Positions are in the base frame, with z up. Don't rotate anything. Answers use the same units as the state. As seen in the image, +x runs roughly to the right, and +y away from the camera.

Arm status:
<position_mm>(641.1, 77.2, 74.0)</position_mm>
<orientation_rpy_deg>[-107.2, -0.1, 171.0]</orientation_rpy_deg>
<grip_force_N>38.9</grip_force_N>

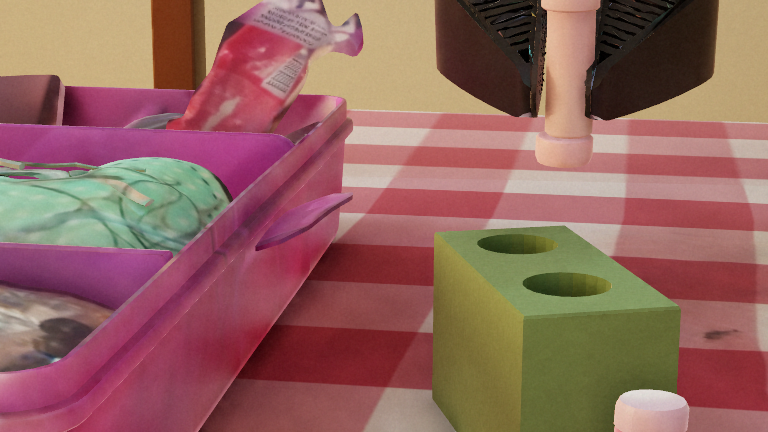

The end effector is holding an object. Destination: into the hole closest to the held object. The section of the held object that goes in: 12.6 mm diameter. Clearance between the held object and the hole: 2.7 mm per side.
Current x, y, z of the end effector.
(641.1, 77.2, 74.0)
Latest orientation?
[-107.2, -0.1, 171.0]
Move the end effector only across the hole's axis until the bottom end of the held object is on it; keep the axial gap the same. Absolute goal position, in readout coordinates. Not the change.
(631.5, 77.5, 74.0)
